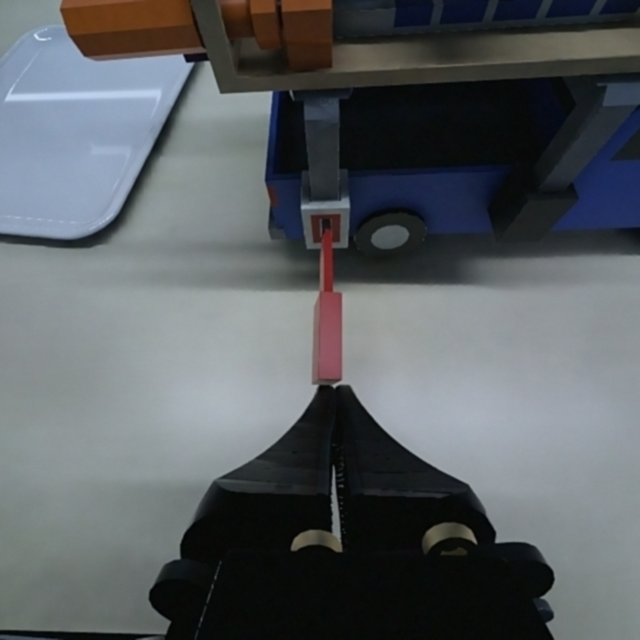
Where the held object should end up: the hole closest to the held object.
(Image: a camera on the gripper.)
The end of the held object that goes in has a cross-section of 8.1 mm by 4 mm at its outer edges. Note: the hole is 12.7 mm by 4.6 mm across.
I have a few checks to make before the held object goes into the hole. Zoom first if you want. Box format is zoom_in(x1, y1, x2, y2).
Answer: zoom_in(280, 200, 390, 310)
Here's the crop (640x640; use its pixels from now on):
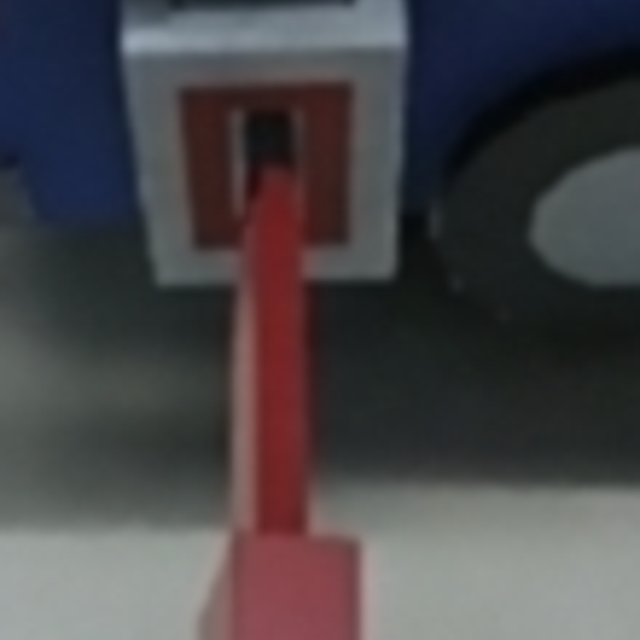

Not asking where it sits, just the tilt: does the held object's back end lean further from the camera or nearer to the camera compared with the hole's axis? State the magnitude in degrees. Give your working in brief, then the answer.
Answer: Leading end at (270, 185)
30 mm back along its center line: (264, 520)
If it were straight, that would be at (272, 506)
The difference has a component of 14.0 px further from the camera
At about 6.26 px/mm, that's 14.0 / 6.26 = 2.2 mm
Its back end leans asin(2.2 / 30) = 4° that way, so its leading end points nearer to the camera
=> 4 deg further

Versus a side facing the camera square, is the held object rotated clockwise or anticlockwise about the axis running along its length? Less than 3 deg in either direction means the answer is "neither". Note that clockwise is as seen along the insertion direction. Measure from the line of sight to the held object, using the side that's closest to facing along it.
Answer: Clockwise

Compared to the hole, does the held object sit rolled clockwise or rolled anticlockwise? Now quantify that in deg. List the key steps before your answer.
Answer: Across its leading end, its midline runs from (255, 184) to (284, 187)
Matched to the hole, that would run from (255, 185) to (284, 185)
So it's rolled about 12° clockwise
=> 12 deg clockwise

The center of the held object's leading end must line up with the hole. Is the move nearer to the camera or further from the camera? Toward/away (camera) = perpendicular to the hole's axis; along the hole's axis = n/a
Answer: Further

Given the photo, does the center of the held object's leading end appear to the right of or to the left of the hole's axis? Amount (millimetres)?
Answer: 0.2 mm right

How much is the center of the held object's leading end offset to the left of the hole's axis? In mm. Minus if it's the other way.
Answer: -0.2

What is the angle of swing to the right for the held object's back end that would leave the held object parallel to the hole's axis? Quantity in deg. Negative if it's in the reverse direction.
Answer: +1
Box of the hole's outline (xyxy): [235, 115, 298, 219]
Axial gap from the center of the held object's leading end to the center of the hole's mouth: 3.8 mm
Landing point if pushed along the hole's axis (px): (269, 149)
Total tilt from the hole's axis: 4 deg
